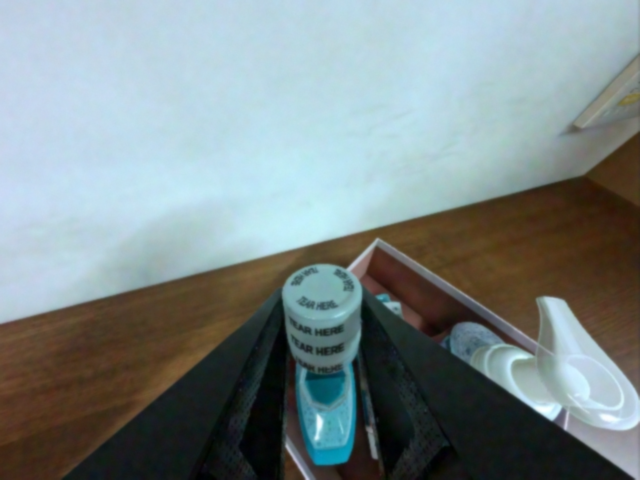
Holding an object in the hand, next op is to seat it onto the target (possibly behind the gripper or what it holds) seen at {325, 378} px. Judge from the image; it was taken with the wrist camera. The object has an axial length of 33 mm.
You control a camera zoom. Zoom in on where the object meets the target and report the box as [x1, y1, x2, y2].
[200, 250, 410, 460]
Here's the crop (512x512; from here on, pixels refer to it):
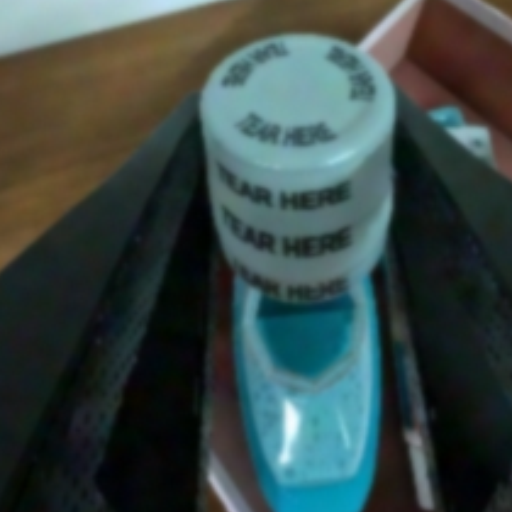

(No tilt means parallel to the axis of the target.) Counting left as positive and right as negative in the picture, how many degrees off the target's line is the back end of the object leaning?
2°

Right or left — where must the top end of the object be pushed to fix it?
It must be pushed to the right.

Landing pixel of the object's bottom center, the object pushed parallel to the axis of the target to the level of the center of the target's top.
(302, 235)

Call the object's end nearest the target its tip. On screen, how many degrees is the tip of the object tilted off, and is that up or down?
26°, down

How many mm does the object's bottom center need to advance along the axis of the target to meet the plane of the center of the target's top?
Unclear when looking along the axis: roughly 18 to 31 mm. A look from the side would help.

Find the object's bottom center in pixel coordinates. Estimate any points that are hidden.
(303, 218)

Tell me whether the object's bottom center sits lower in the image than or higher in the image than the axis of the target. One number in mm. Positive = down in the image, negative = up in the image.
-15

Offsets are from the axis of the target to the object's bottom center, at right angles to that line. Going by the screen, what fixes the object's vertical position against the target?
Bring it lower

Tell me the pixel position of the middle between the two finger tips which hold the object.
(295, 105)

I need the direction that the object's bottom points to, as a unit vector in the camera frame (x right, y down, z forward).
[0.04, 0.88, 0.47]

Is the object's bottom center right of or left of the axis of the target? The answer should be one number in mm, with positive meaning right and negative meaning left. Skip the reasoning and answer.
0

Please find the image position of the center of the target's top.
(305, 313)
